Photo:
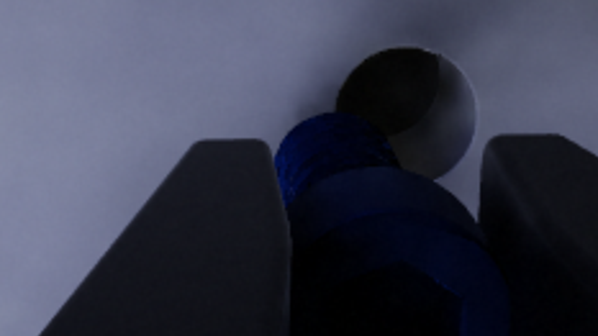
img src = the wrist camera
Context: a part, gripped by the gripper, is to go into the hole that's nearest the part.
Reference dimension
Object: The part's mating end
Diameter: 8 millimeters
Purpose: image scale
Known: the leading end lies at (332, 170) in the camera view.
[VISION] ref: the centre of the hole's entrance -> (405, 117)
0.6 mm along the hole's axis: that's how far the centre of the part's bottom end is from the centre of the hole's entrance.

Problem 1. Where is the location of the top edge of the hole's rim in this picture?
(406, 48)
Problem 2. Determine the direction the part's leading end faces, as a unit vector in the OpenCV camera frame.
[-0.01, -0.12, 0.99]
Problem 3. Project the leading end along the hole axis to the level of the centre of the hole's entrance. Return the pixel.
(331, 168)
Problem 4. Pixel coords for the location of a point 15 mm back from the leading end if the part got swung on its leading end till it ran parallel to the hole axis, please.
(362, 233)
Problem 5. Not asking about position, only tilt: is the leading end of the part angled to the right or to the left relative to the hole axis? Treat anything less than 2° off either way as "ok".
ok
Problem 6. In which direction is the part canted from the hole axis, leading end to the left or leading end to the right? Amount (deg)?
0°
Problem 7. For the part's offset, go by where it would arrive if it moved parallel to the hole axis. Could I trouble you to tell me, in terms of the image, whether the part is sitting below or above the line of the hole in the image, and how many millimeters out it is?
Below, 3.4 mm
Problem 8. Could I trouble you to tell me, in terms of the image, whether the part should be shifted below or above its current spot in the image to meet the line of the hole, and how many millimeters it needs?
Above, 3.4 mm
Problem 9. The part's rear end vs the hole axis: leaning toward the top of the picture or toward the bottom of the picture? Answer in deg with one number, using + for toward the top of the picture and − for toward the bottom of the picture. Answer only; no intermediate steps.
-3
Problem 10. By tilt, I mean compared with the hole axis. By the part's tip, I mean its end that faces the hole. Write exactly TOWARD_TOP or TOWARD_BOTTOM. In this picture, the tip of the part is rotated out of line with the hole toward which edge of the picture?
TOWARD_TOP
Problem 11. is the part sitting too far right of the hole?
no
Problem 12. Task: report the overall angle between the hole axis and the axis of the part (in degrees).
3°
